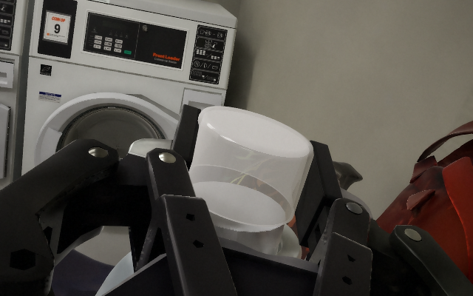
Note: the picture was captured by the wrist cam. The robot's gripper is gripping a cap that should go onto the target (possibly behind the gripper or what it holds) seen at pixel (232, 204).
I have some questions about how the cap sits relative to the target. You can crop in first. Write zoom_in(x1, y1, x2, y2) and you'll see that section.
zoom_in(90, 66, 320, 296)
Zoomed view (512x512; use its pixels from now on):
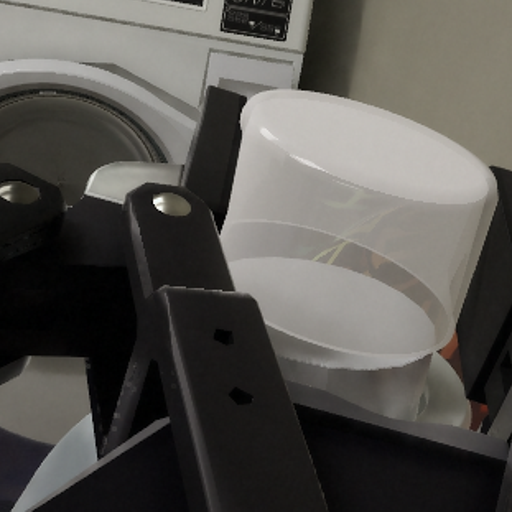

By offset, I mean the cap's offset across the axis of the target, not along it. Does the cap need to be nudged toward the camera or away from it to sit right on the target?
Toward it

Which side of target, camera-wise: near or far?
Far.

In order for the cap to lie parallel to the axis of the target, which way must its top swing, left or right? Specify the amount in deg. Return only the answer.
left, 5.9 deg

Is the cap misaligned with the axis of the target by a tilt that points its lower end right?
no

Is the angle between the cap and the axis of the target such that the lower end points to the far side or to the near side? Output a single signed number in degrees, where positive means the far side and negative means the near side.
0.3

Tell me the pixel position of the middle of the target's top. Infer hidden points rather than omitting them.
(317, 307)

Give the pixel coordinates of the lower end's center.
(325, 283)

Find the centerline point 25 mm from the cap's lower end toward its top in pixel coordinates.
(372, 147)

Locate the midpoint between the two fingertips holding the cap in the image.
(349, 175)

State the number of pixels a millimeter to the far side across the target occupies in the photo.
2.5

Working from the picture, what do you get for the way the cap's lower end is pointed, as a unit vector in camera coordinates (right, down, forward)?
[-0.30, 0.90, 0.32]

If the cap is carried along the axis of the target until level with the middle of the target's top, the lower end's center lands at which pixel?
(321, 299)

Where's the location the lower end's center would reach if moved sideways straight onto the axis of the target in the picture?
(320, 292)

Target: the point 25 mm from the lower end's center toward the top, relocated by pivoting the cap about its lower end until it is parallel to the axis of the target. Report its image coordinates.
(356, 143)
